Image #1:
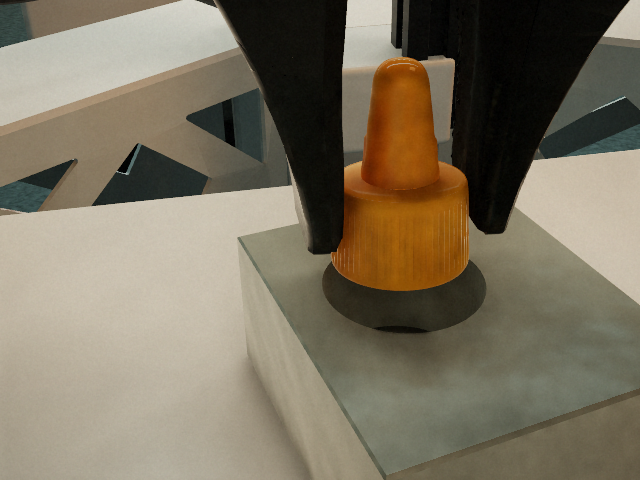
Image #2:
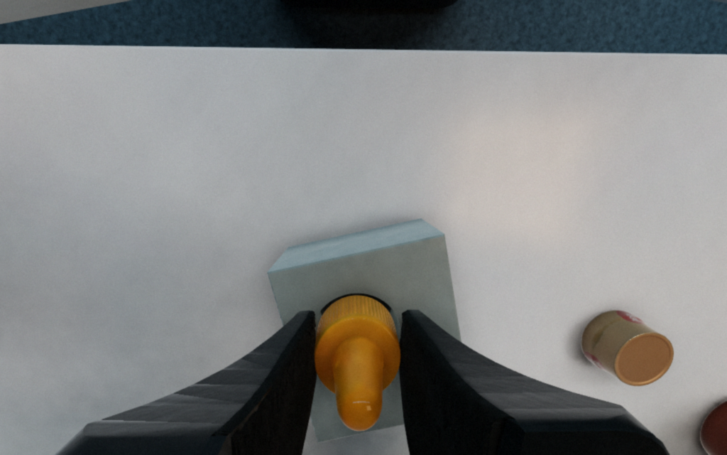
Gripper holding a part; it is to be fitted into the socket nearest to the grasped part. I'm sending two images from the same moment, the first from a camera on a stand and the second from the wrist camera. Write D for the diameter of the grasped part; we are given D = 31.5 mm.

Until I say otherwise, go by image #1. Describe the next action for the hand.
Swing the part's back end 6° toward the camera, pivoting on its leading end. Shift the part 3.4 mm toward the camera. Then slide it straight in.
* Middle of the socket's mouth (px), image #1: (403, 281)
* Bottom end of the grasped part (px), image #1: (399, 258)
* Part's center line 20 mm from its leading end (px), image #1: (399, 176)
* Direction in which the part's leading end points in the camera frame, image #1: [0.04, 0.90, 0.43]
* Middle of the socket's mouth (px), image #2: (356, 334)
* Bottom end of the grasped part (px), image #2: (356, 332)
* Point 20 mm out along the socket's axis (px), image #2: (357, 367)
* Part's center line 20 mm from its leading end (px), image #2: (357, 359)
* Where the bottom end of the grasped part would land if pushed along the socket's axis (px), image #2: (356, 326)
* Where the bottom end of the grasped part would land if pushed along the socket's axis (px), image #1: (398, 273)
